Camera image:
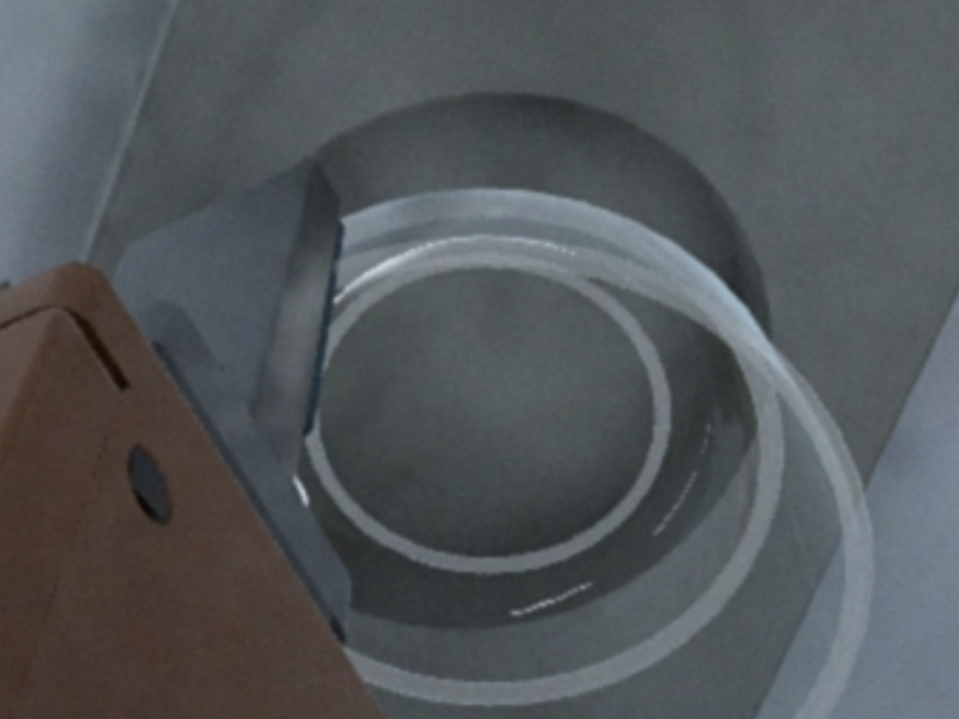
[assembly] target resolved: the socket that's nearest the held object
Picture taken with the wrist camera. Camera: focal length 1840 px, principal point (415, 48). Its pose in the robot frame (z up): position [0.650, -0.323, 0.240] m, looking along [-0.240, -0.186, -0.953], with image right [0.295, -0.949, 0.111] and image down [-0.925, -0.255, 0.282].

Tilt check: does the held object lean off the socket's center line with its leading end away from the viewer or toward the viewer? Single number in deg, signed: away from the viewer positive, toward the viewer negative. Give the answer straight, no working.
-1
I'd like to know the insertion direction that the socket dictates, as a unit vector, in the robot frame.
[0.00, 0.00, -1.00]
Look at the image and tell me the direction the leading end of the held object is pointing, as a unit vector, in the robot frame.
[0.11, -0.12, -0.99]
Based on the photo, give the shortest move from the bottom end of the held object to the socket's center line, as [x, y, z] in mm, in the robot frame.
[0.8, -1.1, 0.0]
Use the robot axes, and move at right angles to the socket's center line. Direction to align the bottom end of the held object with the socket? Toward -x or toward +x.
+x
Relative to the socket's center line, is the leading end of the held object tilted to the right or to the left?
right
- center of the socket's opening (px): (485, 372)
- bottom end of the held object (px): (485, 410)
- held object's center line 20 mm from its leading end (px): (485, 503)
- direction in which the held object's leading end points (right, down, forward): [0.04, -0.35, 0.94]
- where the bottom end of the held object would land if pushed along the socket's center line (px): (475, 376)
